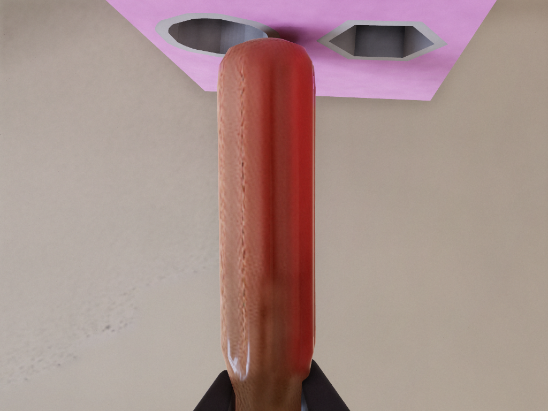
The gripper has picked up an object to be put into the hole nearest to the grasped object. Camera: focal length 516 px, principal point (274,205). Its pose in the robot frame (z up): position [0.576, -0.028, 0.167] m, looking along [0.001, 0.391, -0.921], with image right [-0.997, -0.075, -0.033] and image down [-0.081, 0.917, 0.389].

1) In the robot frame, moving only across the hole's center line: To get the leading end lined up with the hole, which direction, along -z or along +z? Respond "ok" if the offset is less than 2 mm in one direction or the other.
-z

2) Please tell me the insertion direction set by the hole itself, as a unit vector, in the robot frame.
[0.00, -0.91, -0.41]

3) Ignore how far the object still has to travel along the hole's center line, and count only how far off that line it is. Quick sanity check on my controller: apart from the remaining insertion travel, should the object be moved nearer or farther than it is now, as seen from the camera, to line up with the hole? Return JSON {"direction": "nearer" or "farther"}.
{"direction": "farther"}

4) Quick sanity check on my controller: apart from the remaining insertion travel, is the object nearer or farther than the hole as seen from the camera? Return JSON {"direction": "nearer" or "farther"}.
{"direction": "nearer"}

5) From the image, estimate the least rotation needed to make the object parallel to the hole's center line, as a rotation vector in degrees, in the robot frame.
[6, 2, -4]

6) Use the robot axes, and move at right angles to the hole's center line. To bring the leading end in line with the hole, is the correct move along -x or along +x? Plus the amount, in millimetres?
9 mm +x

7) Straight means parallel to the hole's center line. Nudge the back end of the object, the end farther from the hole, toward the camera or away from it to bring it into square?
Toward the camera

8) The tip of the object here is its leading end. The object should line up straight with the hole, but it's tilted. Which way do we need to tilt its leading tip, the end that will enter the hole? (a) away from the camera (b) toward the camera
a

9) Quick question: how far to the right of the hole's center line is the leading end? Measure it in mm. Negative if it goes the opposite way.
+9

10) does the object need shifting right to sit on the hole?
no

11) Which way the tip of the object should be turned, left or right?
It should be turned to the right.

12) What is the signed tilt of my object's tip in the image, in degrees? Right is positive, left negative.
-5°

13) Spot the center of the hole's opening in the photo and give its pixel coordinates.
(220,38)

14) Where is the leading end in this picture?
(266,40)

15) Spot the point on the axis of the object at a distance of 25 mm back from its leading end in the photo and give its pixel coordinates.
(267,177)

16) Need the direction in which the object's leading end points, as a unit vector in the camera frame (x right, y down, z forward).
[-0.01, -1.00, -0.07]

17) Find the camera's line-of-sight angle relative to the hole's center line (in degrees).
71

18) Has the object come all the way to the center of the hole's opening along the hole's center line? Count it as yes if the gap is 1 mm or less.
yes

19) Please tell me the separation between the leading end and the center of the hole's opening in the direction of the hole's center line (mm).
1

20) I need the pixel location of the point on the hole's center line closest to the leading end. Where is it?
(219,43)

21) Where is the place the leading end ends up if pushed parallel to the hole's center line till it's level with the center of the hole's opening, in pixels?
(267,35)
